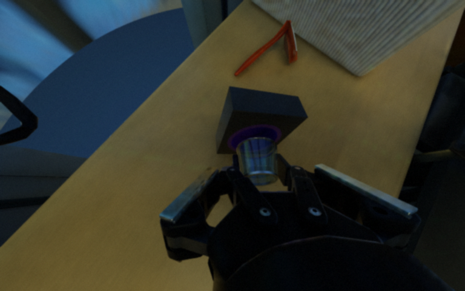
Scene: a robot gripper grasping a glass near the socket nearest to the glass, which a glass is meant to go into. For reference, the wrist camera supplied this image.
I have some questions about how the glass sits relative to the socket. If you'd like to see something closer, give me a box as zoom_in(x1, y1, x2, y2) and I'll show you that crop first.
zoom_in(200, 100, 300, 200)
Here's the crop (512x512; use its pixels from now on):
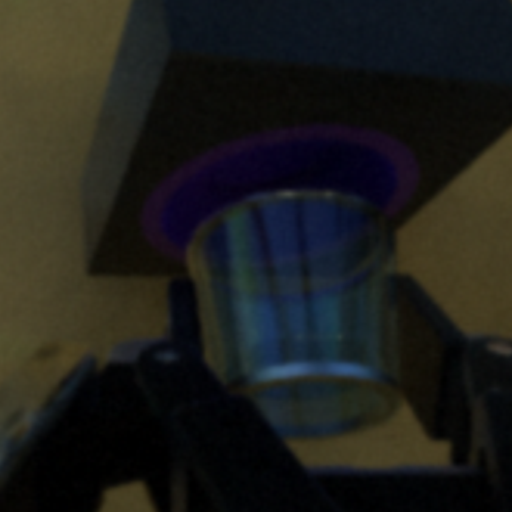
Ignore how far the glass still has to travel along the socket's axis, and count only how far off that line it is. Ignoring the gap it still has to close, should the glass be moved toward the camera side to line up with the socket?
Yes
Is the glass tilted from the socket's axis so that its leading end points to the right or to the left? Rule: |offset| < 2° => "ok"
right
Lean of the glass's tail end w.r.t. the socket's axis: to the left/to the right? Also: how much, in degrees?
left, 5.0°
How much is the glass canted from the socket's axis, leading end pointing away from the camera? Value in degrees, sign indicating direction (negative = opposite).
8.2
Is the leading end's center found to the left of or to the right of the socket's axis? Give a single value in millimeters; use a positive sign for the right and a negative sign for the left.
0
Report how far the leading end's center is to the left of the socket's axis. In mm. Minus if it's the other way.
0
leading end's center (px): (289, 250)
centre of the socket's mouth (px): (277, 208)
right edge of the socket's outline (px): (397, 182)
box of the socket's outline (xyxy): [161, 139, 397, 260]
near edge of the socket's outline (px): (263, 145)
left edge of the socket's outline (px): (164, 233)
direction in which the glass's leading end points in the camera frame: [0.00, -0.82, 0.57]
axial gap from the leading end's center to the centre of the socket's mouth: 7 mm
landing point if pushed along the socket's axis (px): (283, 225)
